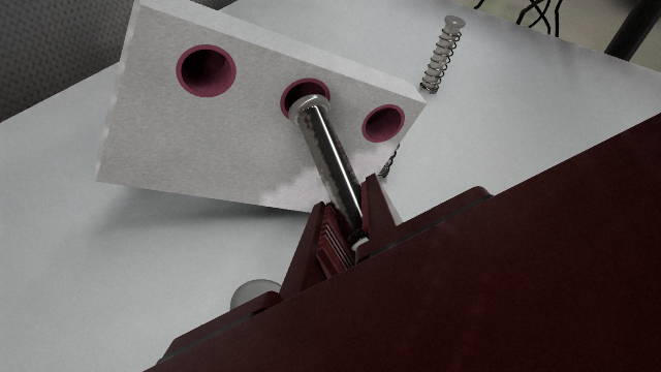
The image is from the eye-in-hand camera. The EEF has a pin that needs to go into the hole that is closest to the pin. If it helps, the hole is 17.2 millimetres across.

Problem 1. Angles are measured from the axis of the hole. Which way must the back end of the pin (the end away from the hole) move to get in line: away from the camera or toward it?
Toward it

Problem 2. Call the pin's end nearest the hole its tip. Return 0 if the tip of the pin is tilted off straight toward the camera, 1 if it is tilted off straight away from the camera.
0
